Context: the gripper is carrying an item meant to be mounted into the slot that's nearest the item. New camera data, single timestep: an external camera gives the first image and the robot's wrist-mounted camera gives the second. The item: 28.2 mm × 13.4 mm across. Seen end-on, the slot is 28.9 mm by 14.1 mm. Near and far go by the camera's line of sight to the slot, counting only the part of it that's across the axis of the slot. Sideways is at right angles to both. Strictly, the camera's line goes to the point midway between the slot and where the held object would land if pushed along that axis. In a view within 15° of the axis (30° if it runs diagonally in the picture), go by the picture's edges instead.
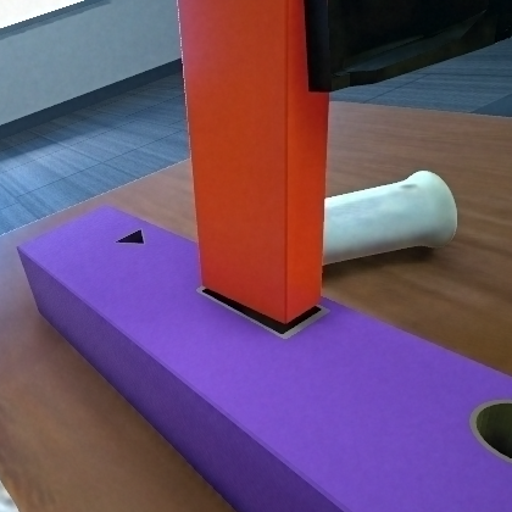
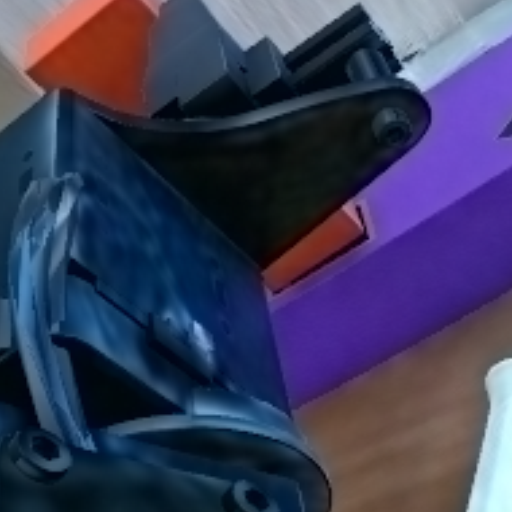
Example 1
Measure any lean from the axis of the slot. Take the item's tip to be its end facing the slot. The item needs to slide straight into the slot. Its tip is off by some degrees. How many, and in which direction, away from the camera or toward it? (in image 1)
3 degrees, toward the camera.

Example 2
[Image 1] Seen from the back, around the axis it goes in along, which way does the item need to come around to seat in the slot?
Clockwise

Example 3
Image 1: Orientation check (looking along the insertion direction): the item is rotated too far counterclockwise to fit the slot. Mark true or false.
True

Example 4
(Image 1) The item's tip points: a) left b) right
a
